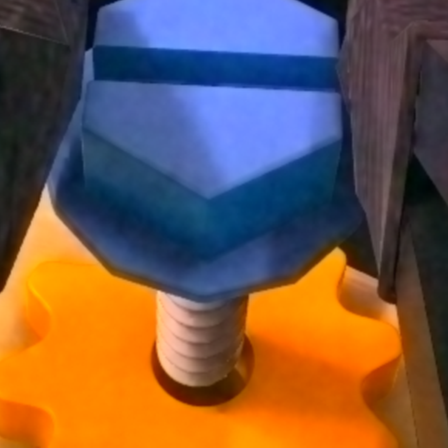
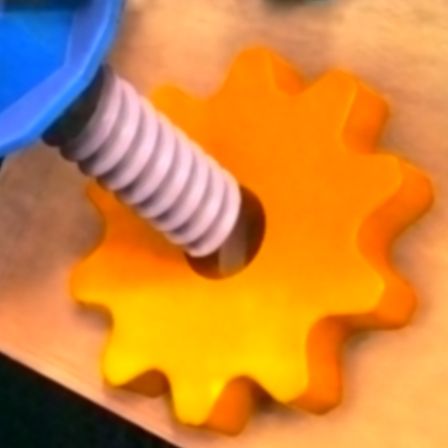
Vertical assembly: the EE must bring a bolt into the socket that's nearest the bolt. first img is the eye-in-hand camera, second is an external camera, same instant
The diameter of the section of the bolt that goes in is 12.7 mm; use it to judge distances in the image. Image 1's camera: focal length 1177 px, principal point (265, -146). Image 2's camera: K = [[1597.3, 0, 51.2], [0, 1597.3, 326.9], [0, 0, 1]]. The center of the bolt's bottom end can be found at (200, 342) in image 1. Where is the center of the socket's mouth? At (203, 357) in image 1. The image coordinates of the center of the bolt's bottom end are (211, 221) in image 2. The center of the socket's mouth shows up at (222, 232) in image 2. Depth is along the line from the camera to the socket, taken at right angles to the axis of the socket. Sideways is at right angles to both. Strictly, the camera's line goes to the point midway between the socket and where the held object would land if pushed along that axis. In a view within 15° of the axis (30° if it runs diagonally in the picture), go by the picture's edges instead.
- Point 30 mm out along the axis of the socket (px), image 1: (220, 205)
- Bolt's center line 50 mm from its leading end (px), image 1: (213, 121)
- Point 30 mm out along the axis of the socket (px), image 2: (87, 166)
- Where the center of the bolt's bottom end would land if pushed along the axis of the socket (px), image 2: (226, 229)
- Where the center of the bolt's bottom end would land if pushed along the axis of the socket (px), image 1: (199, 359)

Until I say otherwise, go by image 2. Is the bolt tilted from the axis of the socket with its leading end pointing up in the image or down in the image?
Down

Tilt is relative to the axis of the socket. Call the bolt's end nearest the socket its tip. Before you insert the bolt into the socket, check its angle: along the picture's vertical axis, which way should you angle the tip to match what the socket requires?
Up

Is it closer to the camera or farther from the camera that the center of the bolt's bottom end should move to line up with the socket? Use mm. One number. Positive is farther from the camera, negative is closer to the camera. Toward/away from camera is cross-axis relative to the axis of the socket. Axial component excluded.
0.3

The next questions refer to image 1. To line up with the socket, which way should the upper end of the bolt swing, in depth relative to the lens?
Away from the lens

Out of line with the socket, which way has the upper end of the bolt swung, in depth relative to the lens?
Toward the lens

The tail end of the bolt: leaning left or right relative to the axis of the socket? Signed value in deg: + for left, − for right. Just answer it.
1
